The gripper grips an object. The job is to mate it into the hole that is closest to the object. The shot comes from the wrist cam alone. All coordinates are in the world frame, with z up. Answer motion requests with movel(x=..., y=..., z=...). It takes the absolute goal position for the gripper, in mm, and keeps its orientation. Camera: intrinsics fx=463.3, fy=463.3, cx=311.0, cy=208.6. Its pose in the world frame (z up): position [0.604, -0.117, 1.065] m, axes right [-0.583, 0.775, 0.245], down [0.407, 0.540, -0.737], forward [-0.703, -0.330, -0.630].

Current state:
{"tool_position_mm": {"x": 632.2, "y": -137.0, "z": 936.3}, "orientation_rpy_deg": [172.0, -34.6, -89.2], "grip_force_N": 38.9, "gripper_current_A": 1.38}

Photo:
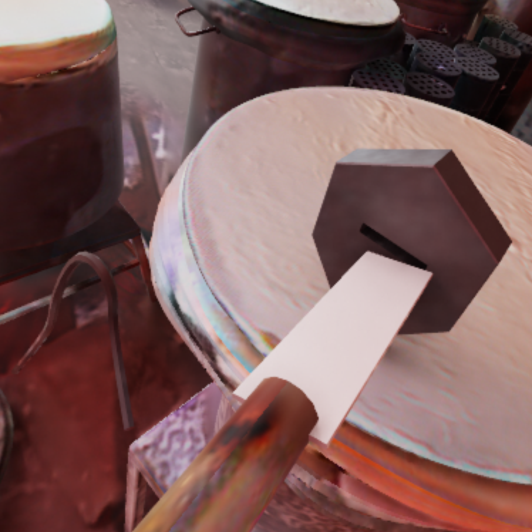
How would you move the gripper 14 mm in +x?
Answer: movel(x=646.2, y=-137.0, z=936.3)
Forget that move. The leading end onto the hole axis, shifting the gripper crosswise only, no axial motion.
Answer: movel(x=632.2, y=-143.1, z=939.0)
